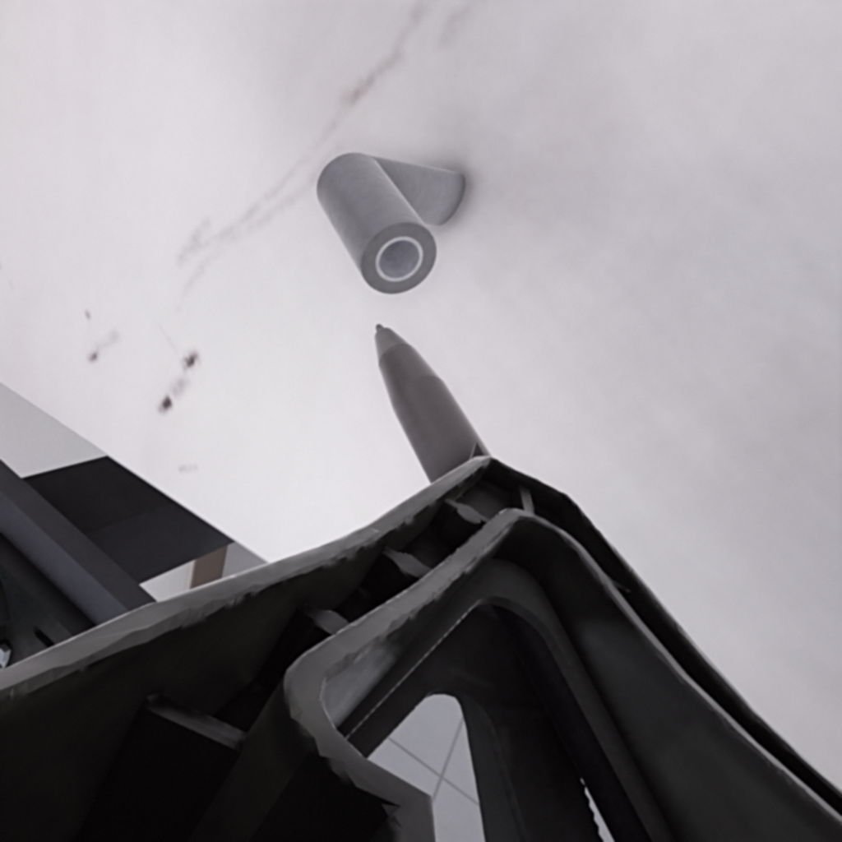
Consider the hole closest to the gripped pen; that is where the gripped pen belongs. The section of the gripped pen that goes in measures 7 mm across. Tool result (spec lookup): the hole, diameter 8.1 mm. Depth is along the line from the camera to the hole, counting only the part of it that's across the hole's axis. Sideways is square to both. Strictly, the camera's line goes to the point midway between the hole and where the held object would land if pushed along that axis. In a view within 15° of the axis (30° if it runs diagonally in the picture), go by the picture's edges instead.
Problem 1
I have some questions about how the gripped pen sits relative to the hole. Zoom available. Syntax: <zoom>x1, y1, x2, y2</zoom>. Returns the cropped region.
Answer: <zoom>210, 150, 490, 430</zoom>
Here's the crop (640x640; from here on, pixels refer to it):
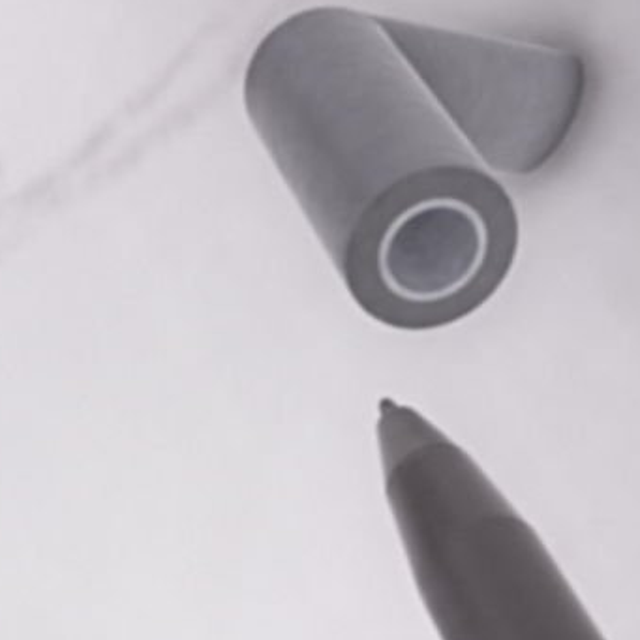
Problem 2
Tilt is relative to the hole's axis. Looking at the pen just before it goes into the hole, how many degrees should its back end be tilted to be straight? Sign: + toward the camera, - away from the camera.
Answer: -3°
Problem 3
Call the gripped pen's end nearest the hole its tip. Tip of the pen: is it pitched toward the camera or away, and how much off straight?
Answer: Away, 3°
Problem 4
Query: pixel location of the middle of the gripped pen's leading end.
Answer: (383, 401)
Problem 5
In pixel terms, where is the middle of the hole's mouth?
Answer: (433, 250)
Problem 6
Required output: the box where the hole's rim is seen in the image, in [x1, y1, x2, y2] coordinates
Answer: [387, 206, 478, 293]
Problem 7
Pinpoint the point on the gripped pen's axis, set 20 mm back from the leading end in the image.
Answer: (472, 554)
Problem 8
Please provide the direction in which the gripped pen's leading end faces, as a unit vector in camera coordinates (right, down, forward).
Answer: [-0.34, -0.61, 0.71]
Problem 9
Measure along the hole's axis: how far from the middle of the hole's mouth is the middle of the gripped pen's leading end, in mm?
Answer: 16 mm
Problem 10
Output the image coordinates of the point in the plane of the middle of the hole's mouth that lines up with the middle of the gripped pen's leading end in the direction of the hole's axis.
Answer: (323, 294)
